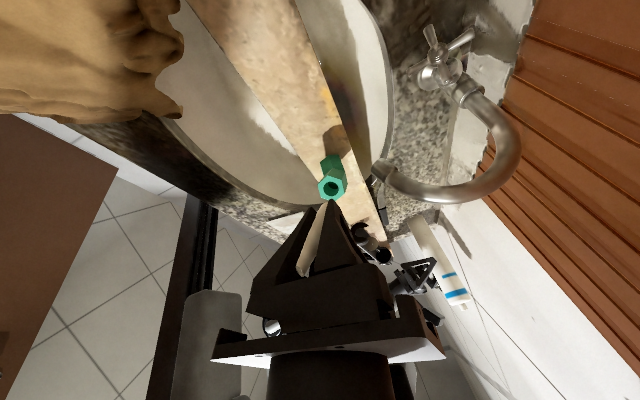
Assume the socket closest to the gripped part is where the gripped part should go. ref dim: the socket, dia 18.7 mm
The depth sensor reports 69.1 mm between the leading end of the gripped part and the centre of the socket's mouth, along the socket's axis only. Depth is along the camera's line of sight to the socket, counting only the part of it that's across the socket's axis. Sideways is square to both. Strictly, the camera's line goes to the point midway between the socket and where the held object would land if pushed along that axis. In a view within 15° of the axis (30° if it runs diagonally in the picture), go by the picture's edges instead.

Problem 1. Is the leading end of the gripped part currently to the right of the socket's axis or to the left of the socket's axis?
right
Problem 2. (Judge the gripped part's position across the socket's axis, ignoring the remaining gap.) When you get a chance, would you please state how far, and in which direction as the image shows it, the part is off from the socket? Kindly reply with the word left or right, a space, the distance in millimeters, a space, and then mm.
right 8.3 mm
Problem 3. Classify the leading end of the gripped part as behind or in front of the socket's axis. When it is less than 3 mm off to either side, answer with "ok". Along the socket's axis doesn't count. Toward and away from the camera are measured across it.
in front
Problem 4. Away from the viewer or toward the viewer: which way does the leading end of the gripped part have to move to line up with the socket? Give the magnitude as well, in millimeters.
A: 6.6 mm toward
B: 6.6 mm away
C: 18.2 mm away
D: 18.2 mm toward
B
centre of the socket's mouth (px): (330, 189)
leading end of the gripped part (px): (329, 211)
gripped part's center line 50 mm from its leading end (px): (314, 240)
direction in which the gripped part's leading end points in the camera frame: [0.23, -0.34, 0.91]
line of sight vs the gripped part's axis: 26°
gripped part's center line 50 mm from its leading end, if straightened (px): (315, 241)
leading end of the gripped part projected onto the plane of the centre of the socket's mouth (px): (339, 187)
